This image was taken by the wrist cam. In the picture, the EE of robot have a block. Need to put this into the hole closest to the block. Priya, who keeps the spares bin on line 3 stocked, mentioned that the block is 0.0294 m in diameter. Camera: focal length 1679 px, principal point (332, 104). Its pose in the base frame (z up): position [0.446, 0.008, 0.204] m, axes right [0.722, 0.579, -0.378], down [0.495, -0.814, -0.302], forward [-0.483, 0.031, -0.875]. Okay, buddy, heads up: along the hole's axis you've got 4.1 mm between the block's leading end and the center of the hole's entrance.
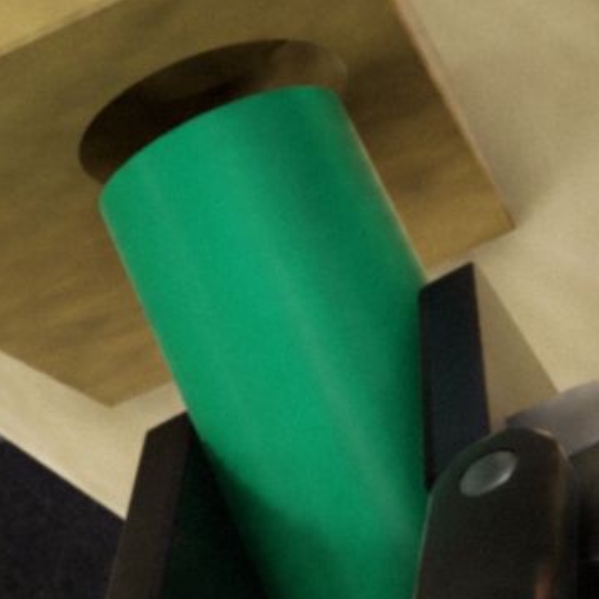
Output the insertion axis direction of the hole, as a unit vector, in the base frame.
[-0.87, 0.50, 0.00]

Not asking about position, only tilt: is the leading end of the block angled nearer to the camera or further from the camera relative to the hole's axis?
nearer

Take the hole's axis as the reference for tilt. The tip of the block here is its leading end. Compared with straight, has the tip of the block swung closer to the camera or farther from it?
closer

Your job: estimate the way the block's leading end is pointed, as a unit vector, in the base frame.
[-0.88, 0.46, 0.14]

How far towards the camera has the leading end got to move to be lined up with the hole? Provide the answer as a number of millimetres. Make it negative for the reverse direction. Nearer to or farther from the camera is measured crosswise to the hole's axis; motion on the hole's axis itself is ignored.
0

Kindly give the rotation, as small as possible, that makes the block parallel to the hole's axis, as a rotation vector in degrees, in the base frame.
[-4, -7, -3]

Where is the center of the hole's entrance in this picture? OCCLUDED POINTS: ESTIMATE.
(215, 119)

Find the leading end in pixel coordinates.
(220, 153)

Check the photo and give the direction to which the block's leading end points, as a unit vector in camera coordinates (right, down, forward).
[-0.42, -0.85, 0.32]

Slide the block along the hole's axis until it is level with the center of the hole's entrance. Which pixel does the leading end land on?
(209, 122)
